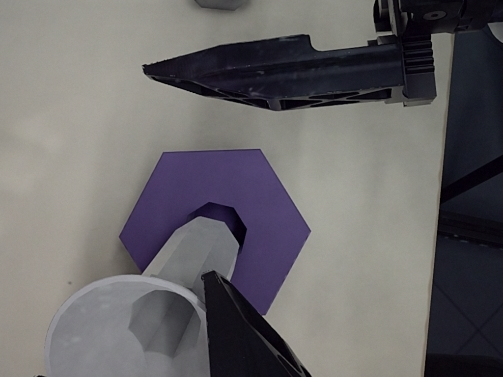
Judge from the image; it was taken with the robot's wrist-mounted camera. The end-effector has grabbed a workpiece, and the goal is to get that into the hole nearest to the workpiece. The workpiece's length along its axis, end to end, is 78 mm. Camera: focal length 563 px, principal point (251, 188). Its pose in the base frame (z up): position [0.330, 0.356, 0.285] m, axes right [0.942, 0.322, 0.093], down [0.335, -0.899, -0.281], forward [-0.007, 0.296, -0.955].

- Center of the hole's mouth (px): (214, 234)
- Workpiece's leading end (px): (207, 246)
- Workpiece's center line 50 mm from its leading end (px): (171, 310)
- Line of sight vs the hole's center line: 8.9 degrees
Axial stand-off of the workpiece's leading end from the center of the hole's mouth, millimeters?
Can't tell exactly when looking along the axis: about 0 to 21 mm. A look from the side would settle it.
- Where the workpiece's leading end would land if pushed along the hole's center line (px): (211, 239)
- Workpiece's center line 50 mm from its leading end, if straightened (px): (187, 274)
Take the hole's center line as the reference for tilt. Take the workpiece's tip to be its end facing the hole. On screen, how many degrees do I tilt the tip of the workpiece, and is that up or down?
11.5°, down
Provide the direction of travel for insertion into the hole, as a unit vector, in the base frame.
[0.00, 0.34, -0.94]
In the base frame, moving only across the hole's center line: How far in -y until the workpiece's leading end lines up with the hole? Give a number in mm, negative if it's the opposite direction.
-2.1
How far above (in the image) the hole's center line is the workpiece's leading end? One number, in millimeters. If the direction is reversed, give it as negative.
-2.0
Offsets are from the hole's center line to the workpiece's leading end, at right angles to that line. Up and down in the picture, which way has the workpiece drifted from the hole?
Down
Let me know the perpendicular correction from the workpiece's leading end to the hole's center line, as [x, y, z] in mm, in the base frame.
[0.3, 2.1, 0.8]
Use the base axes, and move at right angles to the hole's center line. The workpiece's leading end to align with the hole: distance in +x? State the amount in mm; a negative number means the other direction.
0.3
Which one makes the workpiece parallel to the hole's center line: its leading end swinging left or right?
Left
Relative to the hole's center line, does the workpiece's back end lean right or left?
Left
